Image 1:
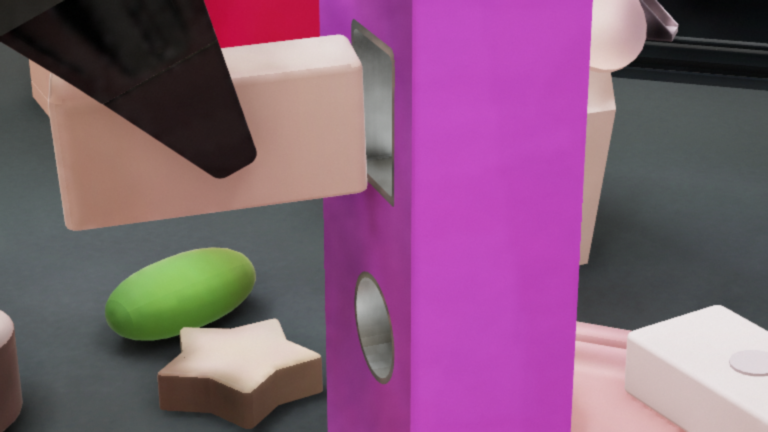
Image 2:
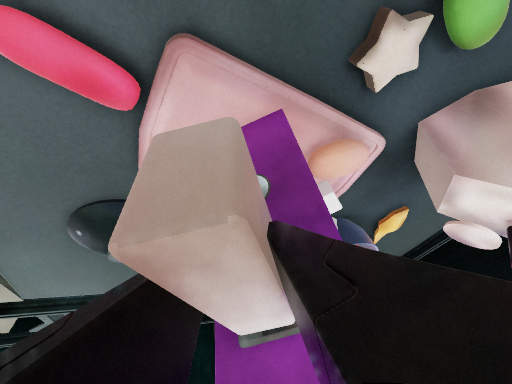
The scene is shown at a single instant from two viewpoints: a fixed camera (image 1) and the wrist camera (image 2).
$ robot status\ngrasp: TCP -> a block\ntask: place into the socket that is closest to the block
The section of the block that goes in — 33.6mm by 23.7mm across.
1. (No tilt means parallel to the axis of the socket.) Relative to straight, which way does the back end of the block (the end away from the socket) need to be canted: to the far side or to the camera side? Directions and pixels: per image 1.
Camera side
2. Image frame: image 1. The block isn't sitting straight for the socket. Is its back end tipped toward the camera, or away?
Away
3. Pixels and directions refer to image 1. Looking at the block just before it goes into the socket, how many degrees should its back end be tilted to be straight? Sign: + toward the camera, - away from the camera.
+9.3°
